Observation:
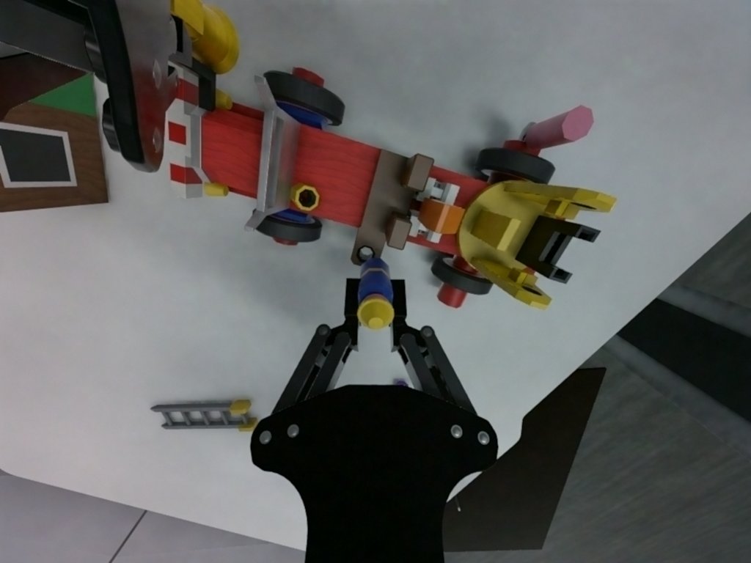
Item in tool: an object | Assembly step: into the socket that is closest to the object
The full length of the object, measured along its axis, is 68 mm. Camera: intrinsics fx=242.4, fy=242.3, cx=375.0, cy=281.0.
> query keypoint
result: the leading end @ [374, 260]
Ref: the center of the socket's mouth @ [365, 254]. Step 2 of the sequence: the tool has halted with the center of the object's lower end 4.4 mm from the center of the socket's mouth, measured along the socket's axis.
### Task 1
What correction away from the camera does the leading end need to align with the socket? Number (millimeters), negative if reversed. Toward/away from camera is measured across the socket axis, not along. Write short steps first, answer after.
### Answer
Leading end at [374, 260], socket at [365, 254]
Gap along the axis ≈ 4.4 mm
Pushed straight in, it lands at [374, 258]
Its miss has a component of 3.0 px away from the camera
Scale that way ≈ 1.45 px/mm
Offset = 3.0 / 1.45 = 2.1 mm
Answer: -2.1
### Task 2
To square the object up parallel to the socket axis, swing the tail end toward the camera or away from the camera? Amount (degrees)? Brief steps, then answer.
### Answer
Leading end at [374, 260]
50 mm back along its center line: [375, 300]
If it were straight, that would be at [373, 294]
The difference has a component of 5.6 px away from the camera
At about 1.95 px/mm, that's 5.6 / 1.95 = 2.9 mm
Its tail end leans asin(2.9 / 50) = 3° that way, so its leading end points toward the camera
Answer: 3 degrees toward
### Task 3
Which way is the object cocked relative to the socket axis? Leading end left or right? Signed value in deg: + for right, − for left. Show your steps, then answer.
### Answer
Leading end at [374, 260]
50 mm back along its center line: [375, 300]
If it were straight, that would be at [373, 294]
The difference has a component of 2.8 px right
At about 2.17 px/mm, that's 2.8 / 2.17 = 1.3 mm
Its tail end leans asin(1.3 / 50) = 1° that way, so its leading end points left
Answer: -1
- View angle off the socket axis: 17 degrees
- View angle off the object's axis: 22 degrees
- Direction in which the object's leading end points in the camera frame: [-0.01, -0.44, 0.90]
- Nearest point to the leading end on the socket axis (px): [365, 256]
